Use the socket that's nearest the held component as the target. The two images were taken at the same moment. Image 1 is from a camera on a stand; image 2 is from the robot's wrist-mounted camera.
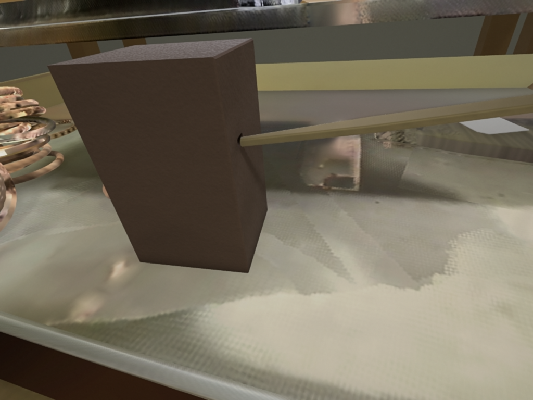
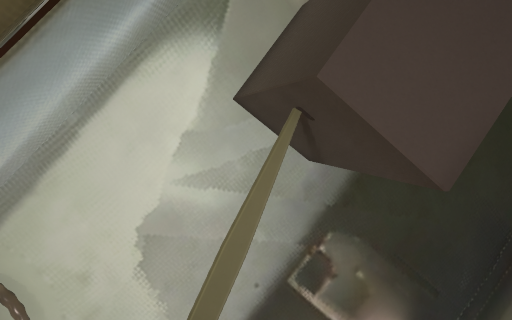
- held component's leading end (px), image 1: [240, 142]
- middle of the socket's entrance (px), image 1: [240, 140]
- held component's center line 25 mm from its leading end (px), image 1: [318, 131]
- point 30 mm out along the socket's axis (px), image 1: [332, 141]
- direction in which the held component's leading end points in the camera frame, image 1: [-0.99, 0.11, 0.08]
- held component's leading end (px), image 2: [297, 110]
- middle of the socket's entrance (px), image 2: [305, 113]
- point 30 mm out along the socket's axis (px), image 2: [242, 200]
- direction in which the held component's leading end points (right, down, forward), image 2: [0.41, -0.90, 0.11]
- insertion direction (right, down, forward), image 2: [0.58, -0.81, 0.09]
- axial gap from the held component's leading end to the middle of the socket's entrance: 0.9 mm
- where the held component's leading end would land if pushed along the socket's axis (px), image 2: [299, 107]
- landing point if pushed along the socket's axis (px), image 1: [237, 142]
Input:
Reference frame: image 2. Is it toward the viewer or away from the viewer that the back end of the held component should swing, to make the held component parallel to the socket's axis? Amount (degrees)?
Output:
0.7 degrees away
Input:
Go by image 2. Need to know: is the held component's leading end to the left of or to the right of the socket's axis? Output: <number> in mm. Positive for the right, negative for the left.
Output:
-2.4
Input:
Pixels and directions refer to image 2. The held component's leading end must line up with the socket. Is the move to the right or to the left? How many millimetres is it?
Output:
2.4 mm right
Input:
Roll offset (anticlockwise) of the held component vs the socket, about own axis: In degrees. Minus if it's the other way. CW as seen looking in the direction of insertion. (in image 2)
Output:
4.9
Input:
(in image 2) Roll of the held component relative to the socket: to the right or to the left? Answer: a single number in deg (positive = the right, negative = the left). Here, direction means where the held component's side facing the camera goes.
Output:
-4.9
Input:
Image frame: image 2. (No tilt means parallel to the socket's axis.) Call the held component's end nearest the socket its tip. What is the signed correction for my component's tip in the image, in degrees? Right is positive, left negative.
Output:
11.3°
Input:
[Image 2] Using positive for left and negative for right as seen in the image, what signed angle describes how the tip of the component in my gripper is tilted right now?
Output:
11.3°
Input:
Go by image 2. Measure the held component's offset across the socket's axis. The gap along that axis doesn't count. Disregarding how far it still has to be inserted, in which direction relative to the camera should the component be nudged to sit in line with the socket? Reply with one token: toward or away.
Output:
away
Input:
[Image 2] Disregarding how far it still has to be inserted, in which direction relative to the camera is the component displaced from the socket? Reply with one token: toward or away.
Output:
toward
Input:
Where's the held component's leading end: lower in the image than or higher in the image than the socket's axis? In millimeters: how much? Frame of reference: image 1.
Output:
0.5 mm lower
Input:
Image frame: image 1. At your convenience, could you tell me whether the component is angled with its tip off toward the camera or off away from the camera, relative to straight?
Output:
Toward
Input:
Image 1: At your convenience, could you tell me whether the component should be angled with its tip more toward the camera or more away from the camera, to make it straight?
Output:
Away
